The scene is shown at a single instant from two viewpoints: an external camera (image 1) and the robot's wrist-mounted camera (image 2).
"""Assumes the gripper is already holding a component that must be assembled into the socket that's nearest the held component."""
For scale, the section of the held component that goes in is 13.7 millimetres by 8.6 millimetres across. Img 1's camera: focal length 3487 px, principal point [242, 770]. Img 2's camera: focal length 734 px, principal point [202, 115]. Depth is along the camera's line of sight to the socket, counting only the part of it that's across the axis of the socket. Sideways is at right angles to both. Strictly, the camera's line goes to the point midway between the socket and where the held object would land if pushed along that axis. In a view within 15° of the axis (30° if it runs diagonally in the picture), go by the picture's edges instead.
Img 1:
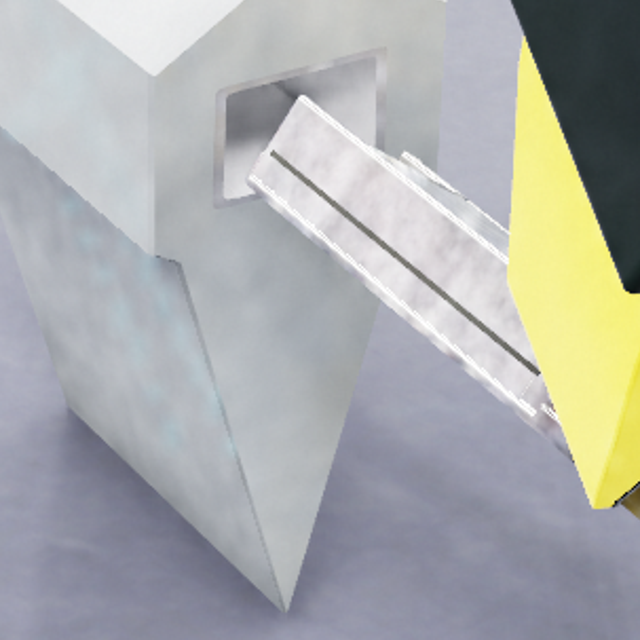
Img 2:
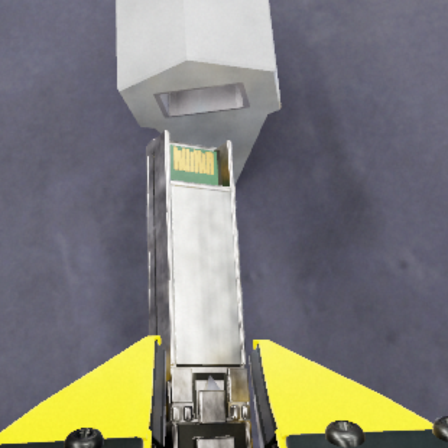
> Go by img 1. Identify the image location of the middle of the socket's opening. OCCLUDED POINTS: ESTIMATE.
[301, 128]
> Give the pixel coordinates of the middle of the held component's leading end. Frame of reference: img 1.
[323, 164]
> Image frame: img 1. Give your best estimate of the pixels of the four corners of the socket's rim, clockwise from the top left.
[224, 94], [378, 54], [374, 160], [223, 201]
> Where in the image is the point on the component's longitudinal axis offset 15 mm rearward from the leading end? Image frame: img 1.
[422, 245]
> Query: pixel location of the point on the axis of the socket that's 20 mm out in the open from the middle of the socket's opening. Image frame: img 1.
[433, 231]
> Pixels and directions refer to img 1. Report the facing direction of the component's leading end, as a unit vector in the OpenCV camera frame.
[-0.50, -0.54, 0.68]
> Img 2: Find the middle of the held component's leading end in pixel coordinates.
[188, 140]
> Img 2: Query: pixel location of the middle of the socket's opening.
[202, 100]
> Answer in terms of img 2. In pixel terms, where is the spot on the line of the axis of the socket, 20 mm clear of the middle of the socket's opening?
[209, 202]
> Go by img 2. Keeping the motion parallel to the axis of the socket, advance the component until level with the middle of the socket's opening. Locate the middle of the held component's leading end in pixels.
[186, 100]
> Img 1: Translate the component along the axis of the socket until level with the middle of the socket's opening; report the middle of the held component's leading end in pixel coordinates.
[271, 123]
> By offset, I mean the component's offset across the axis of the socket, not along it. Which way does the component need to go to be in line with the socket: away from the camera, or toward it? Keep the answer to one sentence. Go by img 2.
It needs to go away from the camera.
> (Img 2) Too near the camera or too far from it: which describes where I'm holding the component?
Too near the camera.
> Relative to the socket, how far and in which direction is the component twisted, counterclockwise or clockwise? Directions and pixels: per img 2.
It's twisted 36.7° clockwise.
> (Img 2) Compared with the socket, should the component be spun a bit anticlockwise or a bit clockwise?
anticlockwise
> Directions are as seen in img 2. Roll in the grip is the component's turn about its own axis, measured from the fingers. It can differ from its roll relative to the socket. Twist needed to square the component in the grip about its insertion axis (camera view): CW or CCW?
CCW
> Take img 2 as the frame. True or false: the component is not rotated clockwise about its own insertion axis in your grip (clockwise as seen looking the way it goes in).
False
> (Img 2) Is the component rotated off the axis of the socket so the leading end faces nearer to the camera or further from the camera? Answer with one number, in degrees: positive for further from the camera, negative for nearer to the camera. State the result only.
-0.3
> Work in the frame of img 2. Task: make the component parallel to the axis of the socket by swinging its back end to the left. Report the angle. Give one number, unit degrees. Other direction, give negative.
-0.9
